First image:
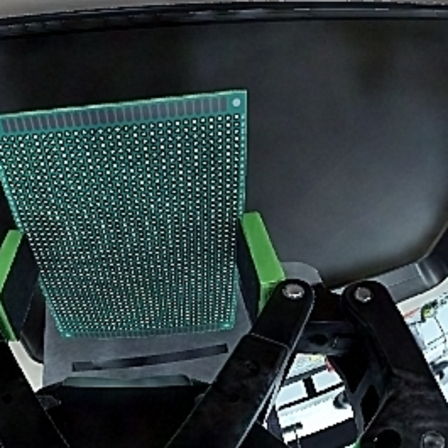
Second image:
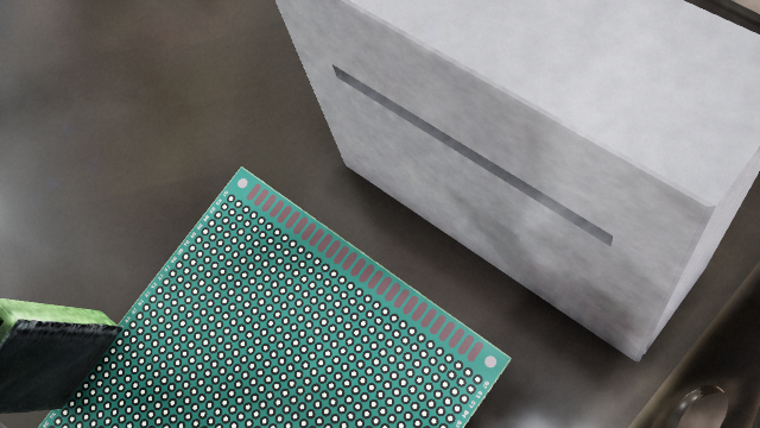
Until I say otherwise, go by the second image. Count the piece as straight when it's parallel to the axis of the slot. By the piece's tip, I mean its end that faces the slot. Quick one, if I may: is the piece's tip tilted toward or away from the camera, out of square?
Toward

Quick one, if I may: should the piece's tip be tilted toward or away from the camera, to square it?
Away

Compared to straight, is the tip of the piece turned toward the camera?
Yes

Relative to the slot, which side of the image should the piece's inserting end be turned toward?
Right
